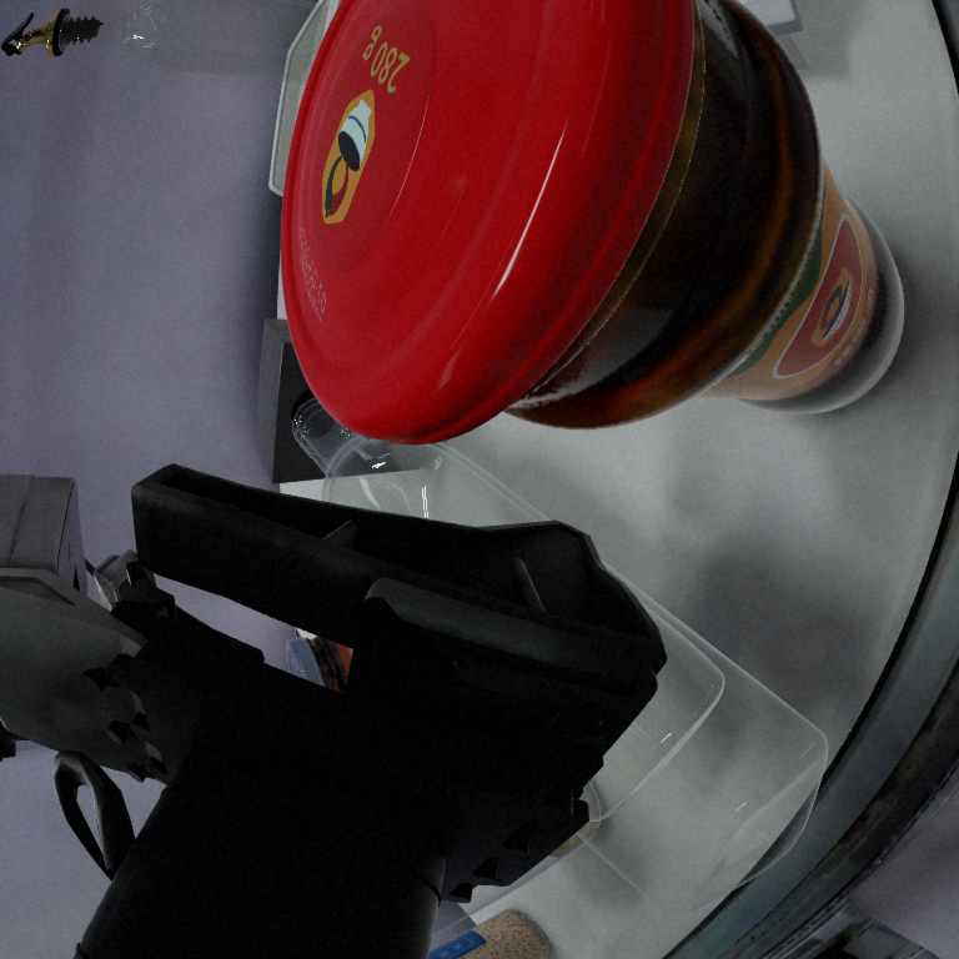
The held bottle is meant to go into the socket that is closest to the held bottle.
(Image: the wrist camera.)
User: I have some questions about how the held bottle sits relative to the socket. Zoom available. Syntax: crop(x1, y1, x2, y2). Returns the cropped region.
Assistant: crop(280, 330, 500, 550)
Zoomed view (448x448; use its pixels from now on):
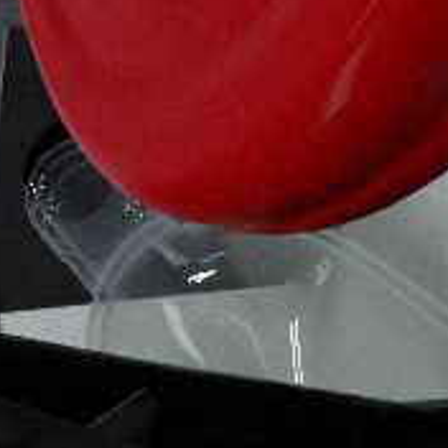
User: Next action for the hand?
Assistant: Swing the held bottle's rear end 5° left and 4° towards the camera, pivoting on its leading end. Shift the held bottle 3.7 mm right. Then push it straight in.
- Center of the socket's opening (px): x=78, y=168
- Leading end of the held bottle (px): x=74, y=186
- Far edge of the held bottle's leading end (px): x=99, y=222
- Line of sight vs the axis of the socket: 31°
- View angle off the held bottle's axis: 35°
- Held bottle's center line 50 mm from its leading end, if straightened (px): x=140, y=282
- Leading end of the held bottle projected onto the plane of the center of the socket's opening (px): x=68, y=177
